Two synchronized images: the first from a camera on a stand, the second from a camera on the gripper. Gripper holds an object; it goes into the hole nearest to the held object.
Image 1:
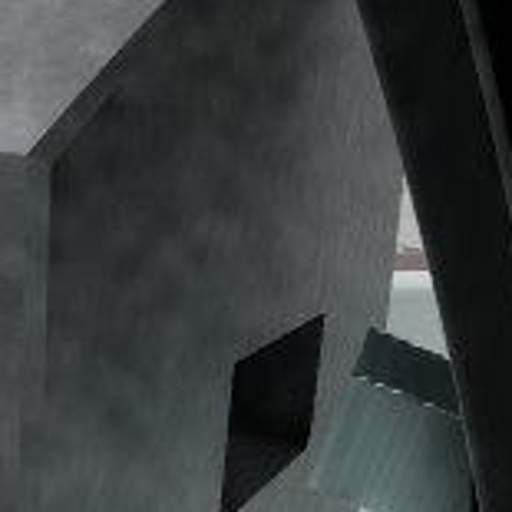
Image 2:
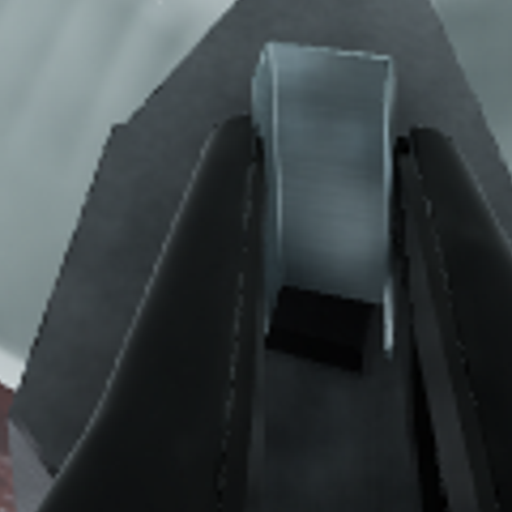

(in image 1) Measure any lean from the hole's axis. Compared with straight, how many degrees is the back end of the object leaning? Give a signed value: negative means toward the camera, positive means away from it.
+13°
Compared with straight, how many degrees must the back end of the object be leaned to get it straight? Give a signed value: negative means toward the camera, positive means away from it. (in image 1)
-13°
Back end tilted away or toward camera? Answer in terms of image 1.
away
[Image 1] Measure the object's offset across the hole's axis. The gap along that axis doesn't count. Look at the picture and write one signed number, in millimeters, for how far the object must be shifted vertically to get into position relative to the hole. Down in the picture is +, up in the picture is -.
+1.3 mm
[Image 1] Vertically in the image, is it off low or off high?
High
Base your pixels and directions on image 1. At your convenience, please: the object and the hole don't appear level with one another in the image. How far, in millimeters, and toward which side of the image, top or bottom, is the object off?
Toward the top, 1.3 mm
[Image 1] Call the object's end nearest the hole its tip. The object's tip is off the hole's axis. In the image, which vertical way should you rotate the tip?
Down
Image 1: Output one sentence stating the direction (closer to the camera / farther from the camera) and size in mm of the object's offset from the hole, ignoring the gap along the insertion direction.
The object is 3.4 mm closer to the camera.
